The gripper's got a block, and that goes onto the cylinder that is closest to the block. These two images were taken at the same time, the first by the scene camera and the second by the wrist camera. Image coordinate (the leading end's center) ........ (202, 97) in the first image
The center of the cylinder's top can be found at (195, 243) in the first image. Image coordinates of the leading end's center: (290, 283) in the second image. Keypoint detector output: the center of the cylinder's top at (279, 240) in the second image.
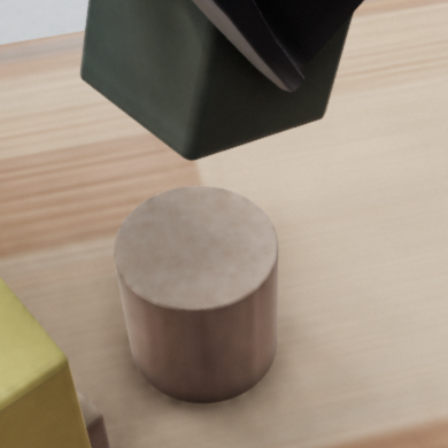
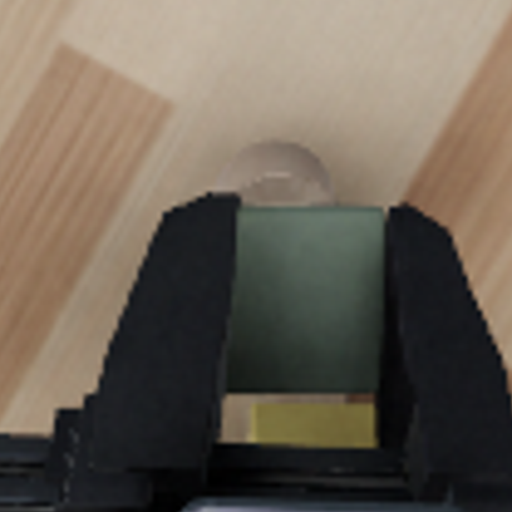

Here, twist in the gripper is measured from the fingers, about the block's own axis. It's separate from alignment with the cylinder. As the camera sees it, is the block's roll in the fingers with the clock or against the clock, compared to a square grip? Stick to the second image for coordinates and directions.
against the clock
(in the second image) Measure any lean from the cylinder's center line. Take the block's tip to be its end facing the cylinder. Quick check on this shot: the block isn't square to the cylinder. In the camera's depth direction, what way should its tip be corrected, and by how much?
Toward the camera, 17°
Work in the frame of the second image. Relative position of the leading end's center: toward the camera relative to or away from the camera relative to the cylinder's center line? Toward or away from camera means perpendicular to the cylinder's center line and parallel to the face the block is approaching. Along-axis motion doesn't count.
Toward
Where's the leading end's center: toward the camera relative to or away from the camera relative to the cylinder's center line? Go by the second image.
Toward
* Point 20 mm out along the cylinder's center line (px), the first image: (189, 161)
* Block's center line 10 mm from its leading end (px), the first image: (213, 38)
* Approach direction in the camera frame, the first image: [0.05, 0.72, 0.69]
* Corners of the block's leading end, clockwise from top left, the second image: (219, 201), (366, 205), (363, 366), (212, 365)
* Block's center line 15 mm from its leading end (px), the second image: (295, 293)
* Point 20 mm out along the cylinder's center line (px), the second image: (284, 276)
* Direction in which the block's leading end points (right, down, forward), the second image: [-0.09, 0.16, 0.98]
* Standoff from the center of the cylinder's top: 31.7 mm
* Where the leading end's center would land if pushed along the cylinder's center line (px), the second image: (281, 225)
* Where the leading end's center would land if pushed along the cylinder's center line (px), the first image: (210, 234)
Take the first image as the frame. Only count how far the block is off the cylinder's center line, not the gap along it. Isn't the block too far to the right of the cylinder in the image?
Yes
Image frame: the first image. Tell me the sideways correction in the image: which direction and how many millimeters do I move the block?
Left, 2.7 mm
